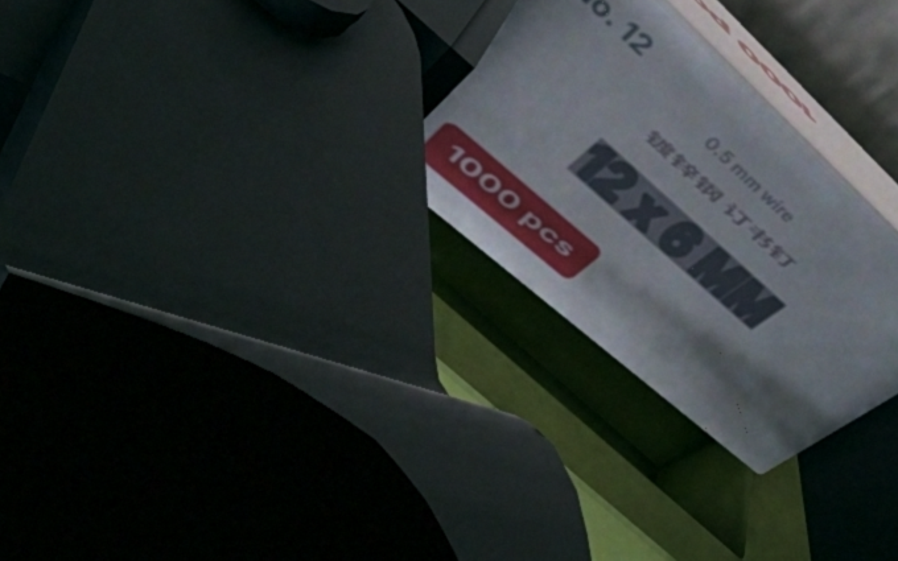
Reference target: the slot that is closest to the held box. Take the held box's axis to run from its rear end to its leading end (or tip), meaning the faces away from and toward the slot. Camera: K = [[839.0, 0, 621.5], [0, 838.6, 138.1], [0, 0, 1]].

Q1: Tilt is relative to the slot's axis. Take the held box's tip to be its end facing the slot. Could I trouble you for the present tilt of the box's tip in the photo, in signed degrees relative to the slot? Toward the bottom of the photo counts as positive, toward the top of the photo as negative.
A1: +3°
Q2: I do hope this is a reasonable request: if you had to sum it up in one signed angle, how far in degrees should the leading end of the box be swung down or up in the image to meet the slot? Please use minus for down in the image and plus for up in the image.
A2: +3°
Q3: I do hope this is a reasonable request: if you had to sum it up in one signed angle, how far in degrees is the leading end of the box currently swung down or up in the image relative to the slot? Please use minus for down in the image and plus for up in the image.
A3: -3°
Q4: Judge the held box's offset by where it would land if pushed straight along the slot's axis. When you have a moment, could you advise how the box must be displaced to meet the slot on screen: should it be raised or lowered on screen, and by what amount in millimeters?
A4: Lowered, 2 mm
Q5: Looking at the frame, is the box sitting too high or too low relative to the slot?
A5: Too high
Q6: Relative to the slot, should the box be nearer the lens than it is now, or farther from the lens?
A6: Nearer
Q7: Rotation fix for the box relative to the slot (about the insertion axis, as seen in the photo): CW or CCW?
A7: CW
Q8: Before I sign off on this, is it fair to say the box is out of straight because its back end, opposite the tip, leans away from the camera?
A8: Yes
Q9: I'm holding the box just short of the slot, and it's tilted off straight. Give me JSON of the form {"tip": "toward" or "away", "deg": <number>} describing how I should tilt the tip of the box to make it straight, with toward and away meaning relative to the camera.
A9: {"tip": "away", "deg": 6}
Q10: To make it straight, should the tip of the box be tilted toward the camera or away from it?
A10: The tip should be tilted 6° away from the camera.
